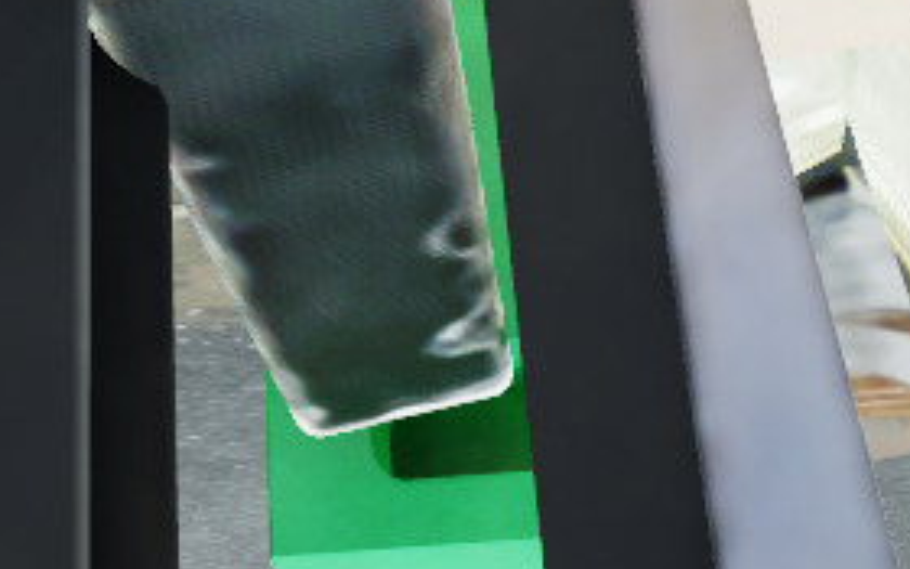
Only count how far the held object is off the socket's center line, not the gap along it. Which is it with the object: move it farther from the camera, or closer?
Move it closer to the camera, 4.0 mm.
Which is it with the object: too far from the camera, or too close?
Too far from the camera, 4.0 mm.
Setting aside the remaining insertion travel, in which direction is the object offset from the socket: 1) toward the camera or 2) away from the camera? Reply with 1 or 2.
2
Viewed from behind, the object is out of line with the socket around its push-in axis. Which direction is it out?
Counterclockwise
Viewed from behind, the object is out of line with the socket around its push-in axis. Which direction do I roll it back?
Clockwise
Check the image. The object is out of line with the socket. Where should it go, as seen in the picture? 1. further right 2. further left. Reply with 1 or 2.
1
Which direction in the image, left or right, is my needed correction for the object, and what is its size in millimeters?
Right, 9.1 mm
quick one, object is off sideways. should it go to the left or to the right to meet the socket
to the right
